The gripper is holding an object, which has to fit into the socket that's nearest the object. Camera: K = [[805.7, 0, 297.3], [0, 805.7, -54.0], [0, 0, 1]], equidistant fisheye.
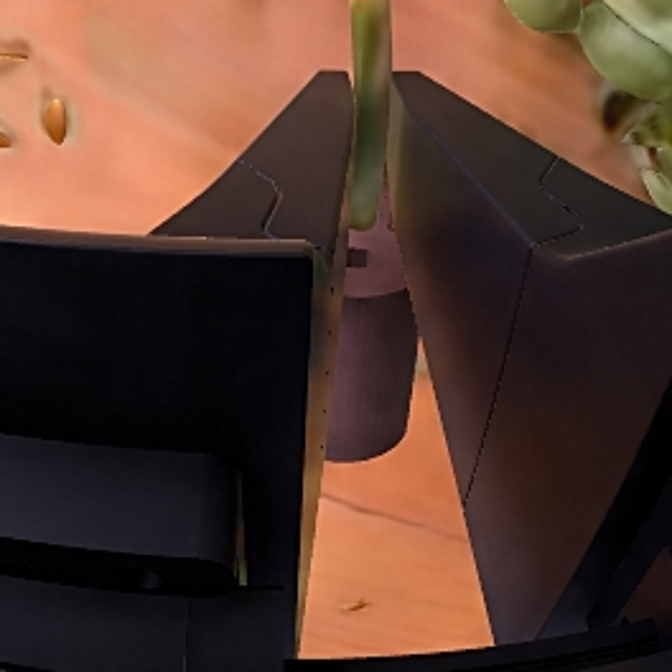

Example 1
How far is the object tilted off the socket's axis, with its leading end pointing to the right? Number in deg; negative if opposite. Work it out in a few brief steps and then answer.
Leading end at (359, 223)
30 mm back along its center line: (369, 18)
If it were straight, that would be at (371, 17)
The difference has a component of 2.6 px to the left
At about 7.7 px/mm, that's 2.6 / 7.7 = 0.3 mm
Its tail end leans asin(0.3 / 30) = 1° that way, so its leading end points to the right
So: 1
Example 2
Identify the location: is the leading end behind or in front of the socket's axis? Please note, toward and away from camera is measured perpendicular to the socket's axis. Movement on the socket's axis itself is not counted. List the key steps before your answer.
Leading end at (359, 223), socket at (354, 257)
Gap along the axis ≈ 8.4 mm
Pushed straight in, it lands at (355, 273)
Its miss has a component of 15.4 px toward the viewer
Scale that way ≈ 3.4 px/mm
Offset = 15.4 / 3.4 = 4.5 mm
So: In front
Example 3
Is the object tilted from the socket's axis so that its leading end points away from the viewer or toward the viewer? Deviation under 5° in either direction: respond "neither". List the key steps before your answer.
Leading end at (359, 223)
30 mm back along its center line: (369, 18)
If it were straight, that would be at (371, 17)
The difference has a component of 0.6 px toward the viewer
At about 1.77 px/mm, that's 0.6 / 1.77 = 0.3 mm
Its tail end leans asin(0.3 / 30) = 1° that way, so its leading end points away from the viewer
So: neither
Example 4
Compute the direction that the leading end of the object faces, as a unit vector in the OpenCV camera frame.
[-0.02, 0.99, 0.16]
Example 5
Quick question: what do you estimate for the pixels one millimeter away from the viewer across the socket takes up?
3.3
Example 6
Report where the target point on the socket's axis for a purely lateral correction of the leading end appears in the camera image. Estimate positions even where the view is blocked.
(357, 209)
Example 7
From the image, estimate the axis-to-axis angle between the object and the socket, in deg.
1
